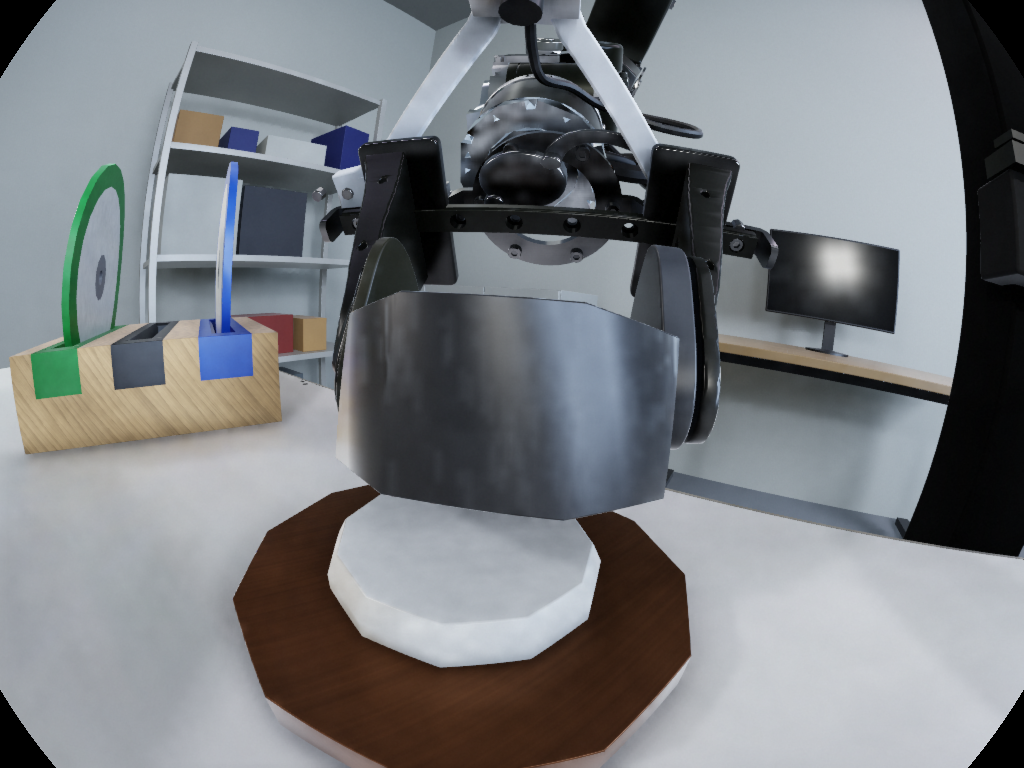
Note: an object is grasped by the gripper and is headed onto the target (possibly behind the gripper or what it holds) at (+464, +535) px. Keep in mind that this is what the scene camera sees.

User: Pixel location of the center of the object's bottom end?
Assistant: [500, 471]
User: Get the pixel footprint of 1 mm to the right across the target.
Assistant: 5.6
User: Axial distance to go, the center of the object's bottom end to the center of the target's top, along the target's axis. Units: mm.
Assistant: 8 mm
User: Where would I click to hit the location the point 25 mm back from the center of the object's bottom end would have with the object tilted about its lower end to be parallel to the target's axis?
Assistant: [508, 346]
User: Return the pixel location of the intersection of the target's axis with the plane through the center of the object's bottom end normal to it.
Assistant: [465, 498]
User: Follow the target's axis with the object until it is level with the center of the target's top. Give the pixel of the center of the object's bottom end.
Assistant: [498, 504]
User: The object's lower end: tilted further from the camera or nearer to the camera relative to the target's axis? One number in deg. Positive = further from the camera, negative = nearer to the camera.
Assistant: -13
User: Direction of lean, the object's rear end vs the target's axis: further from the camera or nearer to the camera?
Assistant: further
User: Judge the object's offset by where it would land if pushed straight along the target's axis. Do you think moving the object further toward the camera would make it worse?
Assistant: No
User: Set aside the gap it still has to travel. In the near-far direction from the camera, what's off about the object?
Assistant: It's too far from the camera.
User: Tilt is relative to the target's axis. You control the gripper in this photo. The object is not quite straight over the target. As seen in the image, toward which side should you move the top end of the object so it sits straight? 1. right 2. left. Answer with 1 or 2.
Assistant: 2
